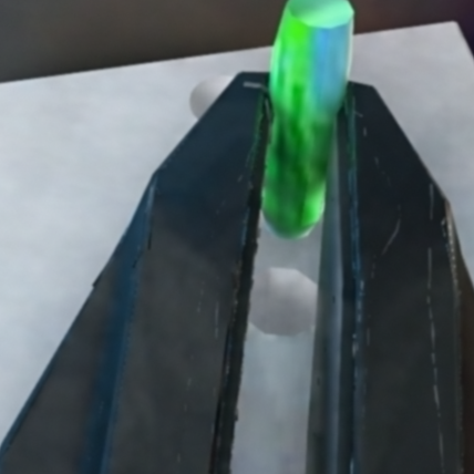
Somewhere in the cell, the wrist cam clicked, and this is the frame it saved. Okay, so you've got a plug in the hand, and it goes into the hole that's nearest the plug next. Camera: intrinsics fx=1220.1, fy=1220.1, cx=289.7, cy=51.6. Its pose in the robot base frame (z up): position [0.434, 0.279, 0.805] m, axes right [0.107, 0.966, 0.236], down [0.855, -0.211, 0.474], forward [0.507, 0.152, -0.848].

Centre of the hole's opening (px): x=281, y=301
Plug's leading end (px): x=288, y=222
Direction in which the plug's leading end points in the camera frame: [-0.12, 0.79, 0.60]
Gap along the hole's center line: 0.023 m
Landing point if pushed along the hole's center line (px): x=272, y=338
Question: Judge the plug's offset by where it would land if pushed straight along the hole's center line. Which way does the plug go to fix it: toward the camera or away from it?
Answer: Away from the camera, 5 mm.
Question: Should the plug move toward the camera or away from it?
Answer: away
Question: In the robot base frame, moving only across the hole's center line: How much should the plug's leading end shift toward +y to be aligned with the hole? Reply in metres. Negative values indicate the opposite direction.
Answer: 0.002
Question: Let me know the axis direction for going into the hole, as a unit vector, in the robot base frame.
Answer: [0.94, -0.11, -0.32]
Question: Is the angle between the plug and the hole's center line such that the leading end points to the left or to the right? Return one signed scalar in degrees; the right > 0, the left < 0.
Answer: -2
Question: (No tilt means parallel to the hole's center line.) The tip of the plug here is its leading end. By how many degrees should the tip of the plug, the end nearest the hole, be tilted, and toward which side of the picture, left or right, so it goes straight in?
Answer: 2° to the right
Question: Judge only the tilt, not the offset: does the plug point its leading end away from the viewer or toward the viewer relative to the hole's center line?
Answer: Toward
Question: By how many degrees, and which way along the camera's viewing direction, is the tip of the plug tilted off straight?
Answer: 10° toward the camera
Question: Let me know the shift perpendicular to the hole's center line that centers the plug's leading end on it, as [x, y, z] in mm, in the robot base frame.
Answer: [-1.2, 2.2, -4.2]
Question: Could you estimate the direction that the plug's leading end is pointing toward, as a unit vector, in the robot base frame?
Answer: [0.97, -0.19, -0.17]
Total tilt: 10 degrees
